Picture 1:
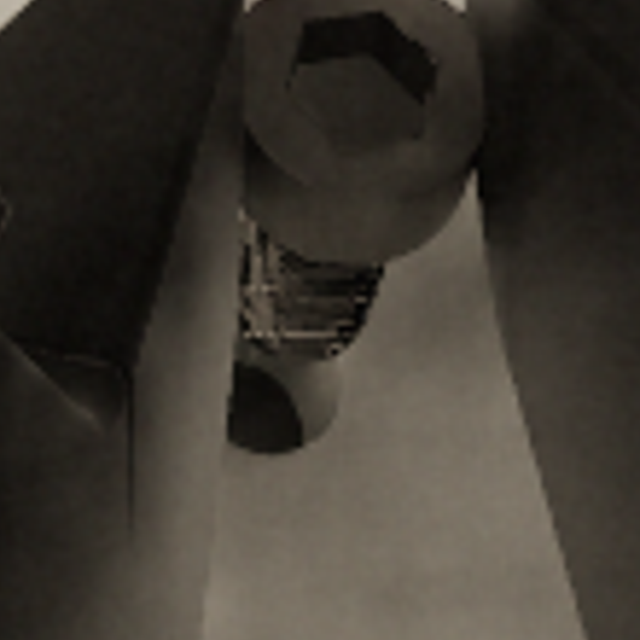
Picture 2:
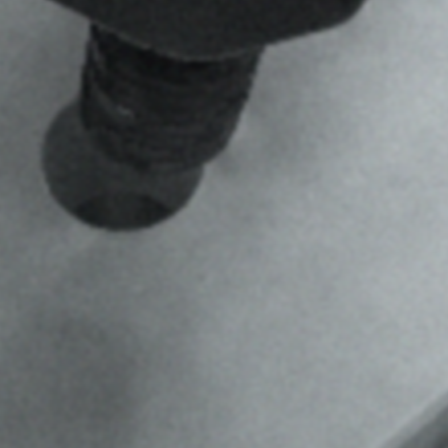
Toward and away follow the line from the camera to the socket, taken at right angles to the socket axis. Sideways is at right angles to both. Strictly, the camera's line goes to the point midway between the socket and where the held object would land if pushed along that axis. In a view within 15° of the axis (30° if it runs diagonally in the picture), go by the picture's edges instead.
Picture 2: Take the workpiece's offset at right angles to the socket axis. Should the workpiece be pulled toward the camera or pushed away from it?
pushed

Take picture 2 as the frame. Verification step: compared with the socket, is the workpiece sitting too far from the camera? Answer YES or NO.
NO

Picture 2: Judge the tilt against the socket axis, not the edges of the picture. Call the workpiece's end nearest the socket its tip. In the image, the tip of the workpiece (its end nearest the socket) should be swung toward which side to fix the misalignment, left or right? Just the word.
right

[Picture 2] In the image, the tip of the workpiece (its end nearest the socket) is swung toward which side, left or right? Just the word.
left

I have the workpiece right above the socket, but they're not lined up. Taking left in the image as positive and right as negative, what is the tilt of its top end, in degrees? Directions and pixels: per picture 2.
-5°

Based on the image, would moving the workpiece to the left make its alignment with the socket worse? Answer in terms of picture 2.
No
